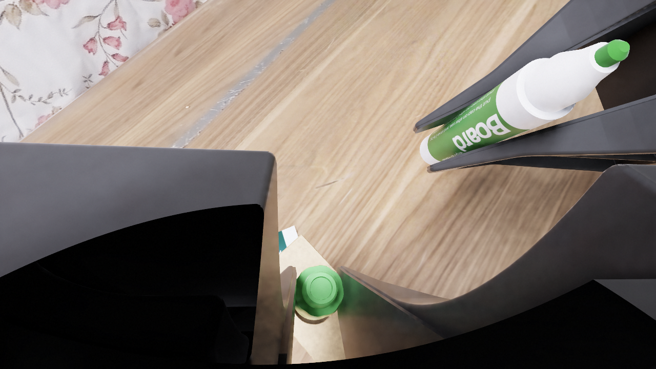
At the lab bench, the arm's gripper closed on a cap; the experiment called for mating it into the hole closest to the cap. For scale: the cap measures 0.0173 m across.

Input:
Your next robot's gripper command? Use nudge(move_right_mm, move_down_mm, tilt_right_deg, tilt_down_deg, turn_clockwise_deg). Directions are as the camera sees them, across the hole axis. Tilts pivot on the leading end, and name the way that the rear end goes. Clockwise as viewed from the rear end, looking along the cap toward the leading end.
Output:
nudge(0.2, 0.0, -4, 2, 0)
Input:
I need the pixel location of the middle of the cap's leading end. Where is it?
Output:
[314, 295]
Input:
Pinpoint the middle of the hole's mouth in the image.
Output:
[314, 300]
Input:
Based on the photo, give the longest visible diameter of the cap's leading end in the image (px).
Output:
47
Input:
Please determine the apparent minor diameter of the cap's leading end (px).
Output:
45
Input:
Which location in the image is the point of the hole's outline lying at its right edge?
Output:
[336, 300]
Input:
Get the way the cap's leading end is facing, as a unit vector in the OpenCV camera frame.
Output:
[-0.11, 0.39, 0.92]
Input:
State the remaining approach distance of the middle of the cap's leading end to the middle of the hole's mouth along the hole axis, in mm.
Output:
Can't tell exactly from nearly end-on: probably 25 to 43 mm. A look from the side would settle it.
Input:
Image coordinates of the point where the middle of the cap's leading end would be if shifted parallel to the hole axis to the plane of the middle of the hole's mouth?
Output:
[313, 300]
